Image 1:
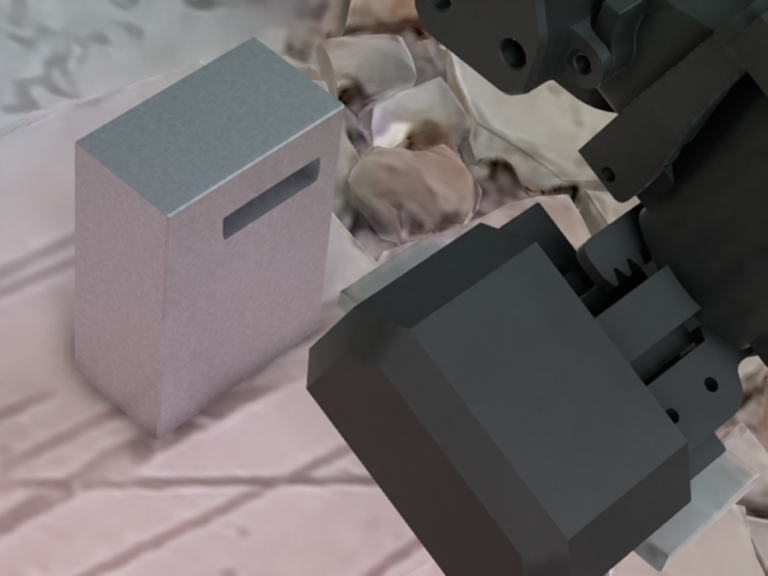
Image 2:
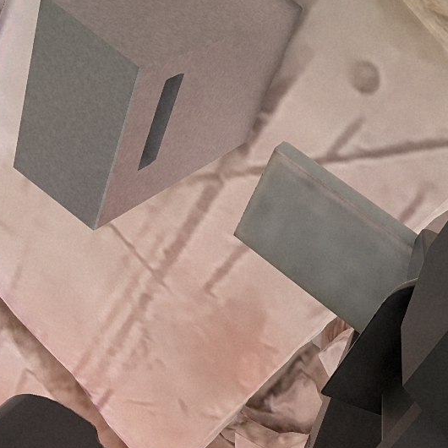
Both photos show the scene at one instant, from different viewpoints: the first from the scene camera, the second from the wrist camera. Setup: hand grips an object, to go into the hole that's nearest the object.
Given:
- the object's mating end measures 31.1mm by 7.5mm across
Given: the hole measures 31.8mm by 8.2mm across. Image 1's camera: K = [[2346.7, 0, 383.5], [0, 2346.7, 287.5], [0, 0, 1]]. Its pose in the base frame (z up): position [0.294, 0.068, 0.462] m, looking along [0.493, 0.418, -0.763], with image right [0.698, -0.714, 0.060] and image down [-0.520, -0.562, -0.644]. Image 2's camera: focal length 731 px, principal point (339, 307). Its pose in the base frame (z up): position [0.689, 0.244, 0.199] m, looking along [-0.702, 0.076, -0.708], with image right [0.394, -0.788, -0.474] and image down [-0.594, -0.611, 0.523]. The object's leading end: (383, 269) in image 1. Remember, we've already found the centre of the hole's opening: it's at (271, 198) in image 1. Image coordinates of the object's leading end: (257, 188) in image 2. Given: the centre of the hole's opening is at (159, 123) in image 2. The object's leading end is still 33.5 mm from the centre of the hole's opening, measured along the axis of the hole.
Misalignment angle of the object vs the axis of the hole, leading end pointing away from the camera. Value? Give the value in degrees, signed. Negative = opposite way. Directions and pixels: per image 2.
0
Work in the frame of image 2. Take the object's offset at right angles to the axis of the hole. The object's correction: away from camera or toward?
Away from the camera.
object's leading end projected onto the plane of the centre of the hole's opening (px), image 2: (161, 114)
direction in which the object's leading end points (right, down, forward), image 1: [-0.72, -0.56, 0.40]
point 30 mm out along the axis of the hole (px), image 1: (362, 269)
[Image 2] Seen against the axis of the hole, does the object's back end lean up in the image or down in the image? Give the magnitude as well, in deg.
1 degree up
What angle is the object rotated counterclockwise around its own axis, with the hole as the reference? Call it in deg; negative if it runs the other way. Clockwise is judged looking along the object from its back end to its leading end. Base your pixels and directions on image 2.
-3
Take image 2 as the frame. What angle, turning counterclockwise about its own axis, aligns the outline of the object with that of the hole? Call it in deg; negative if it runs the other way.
+3
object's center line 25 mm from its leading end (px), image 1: (463, 331)
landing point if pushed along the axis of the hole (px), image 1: (281, 190)
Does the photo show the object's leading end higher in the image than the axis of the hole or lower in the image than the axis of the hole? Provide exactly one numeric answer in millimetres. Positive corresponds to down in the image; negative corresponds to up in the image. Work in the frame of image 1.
-2.9
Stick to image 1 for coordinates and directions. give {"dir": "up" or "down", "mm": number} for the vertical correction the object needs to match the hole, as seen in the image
{"dir": "down", "mm": 2.9}
